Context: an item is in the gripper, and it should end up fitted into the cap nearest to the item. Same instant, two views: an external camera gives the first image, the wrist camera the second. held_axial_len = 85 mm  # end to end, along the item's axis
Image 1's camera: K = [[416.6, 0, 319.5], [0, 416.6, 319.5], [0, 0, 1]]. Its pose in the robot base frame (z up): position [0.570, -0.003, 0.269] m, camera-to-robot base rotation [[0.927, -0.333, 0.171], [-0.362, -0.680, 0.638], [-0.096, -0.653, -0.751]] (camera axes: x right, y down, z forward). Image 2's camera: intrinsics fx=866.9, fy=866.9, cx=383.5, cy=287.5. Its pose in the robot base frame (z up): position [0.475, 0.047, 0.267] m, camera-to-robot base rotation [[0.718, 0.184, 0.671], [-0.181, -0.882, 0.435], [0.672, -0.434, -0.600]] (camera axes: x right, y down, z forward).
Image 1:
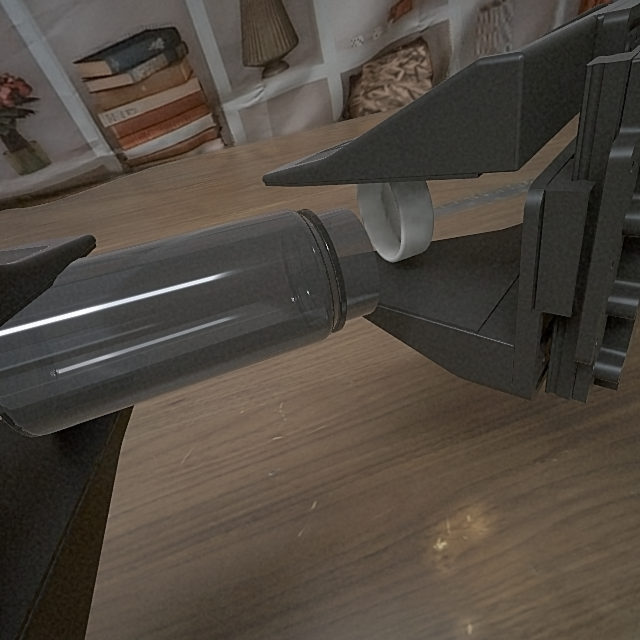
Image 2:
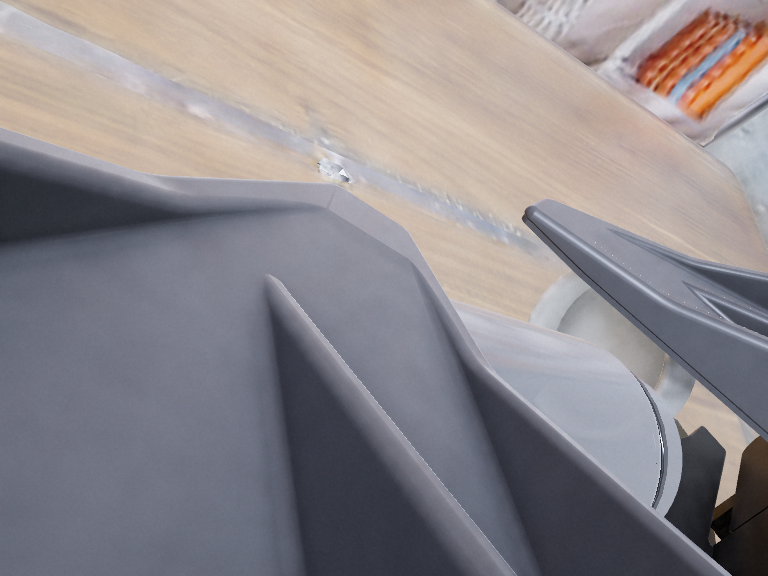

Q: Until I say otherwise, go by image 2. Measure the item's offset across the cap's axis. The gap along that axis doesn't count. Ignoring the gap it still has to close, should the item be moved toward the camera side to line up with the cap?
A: No
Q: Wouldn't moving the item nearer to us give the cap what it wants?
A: No
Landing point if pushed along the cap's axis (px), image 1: (416, 239)
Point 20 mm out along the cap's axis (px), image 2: (529, 334)
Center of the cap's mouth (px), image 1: (377, 212)
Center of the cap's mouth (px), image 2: (590, 348)
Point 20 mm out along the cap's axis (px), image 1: (322, 230)
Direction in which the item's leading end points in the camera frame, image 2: [0.64, 0.19, 0.74]
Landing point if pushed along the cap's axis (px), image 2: (655, 460)
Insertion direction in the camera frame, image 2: [0.73, 0.18, 0.66]
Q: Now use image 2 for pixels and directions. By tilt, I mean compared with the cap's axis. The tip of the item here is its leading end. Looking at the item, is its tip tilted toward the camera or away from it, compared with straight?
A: away
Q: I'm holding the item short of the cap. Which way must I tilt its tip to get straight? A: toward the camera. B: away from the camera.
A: A
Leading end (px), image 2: (594, 455)
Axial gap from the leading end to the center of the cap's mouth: 20.0 mm
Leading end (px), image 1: (352, 262)
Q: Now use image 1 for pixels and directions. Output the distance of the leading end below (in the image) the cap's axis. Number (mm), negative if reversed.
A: 11.8
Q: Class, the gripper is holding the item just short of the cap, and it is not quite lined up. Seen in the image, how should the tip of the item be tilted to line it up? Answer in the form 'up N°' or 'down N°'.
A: up 3°
